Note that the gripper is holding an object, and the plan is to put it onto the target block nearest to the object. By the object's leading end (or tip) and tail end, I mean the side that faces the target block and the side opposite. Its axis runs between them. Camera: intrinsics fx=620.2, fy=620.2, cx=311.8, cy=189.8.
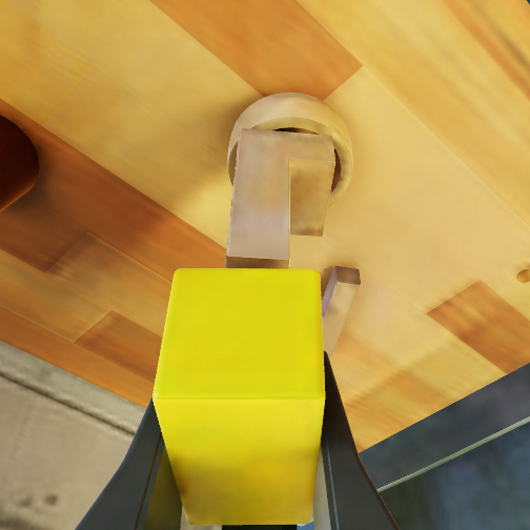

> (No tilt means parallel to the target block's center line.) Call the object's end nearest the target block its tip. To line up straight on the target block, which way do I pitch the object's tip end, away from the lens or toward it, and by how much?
Away from the lens, 6.1°

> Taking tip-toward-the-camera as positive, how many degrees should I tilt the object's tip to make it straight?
-6.1 degrees

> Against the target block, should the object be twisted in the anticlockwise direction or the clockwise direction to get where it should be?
clockwise
